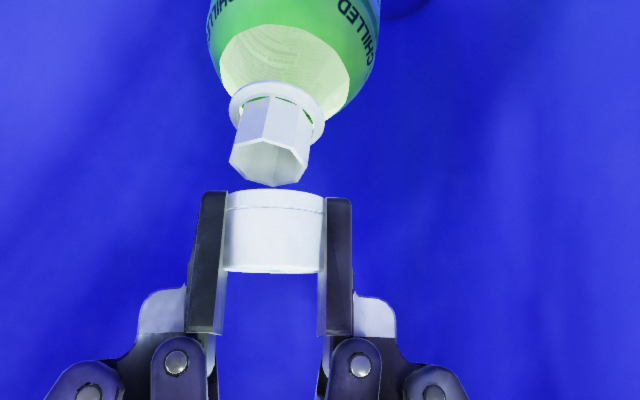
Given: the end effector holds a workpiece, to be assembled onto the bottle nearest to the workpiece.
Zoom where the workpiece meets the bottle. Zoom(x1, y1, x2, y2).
zoom(190, 120, 380, 310)
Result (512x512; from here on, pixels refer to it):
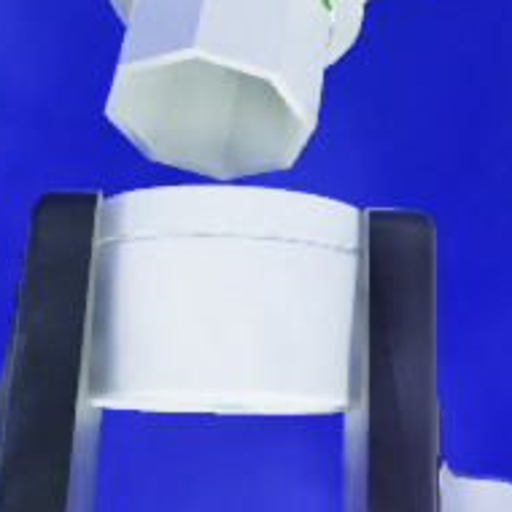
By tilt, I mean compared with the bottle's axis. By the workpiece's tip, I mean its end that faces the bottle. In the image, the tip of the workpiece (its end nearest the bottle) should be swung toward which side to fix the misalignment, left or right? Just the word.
right
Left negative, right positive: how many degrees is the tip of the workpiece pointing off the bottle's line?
-8°
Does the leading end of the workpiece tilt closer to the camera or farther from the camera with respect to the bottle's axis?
closer
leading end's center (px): (234, 216)
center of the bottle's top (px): (209, 119)
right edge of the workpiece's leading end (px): (368, 222)
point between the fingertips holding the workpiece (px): (235, 225)
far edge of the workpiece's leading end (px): (221, 241)
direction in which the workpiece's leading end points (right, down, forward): [0.02, -0.98, 0.22]
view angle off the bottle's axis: 54°
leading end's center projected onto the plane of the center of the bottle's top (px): (250, 124)
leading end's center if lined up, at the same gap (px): (191, 210)
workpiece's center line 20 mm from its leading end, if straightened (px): (205, 383)
